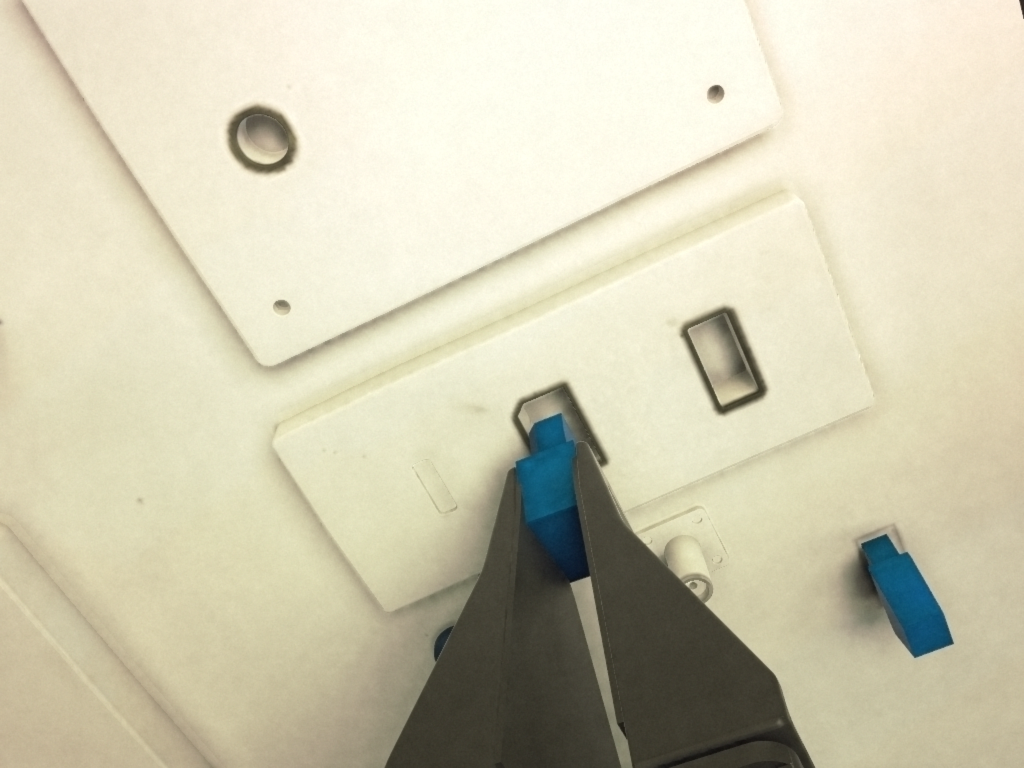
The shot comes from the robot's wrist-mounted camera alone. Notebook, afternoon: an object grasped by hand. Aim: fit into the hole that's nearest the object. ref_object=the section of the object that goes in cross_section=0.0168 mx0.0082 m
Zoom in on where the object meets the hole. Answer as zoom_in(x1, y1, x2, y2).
zoom_in(370, 360, 630, 620)
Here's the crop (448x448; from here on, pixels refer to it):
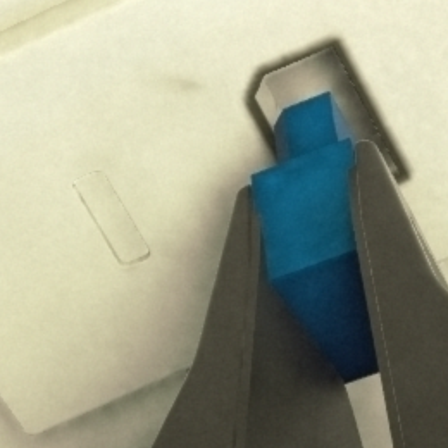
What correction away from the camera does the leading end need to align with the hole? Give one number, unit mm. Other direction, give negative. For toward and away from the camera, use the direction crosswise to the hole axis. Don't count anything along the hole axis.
0
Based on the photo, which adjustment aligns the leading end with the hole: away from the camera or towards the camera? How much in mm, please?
0 mm
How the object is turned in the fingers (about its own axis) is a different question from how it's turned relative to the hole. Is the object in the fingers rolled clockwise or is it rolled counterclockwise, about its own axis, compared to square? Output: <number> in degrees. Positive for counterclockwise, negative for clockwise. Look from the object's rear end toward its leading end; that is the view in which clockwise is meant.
-2
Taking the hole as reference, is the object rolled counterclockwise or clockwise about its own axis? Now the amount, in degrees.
1° clockwise
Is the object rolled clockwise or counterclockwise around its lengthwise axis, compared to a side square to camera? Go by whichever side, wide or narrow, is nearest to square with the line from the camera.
Counterclockwise
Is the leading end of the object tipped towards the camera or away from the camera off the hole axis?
Towards
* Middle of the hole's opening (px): (323, 130)
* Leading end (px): (324, 146)
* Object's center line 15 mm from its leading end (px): (340, 241)
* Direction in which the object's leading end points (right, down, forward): [-0.09, -0.67, 0.74]
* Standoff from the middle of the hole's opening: 4 mm
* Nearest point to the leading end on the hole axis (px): (326, 145)
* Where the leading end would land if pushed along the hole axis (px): (321, 131)
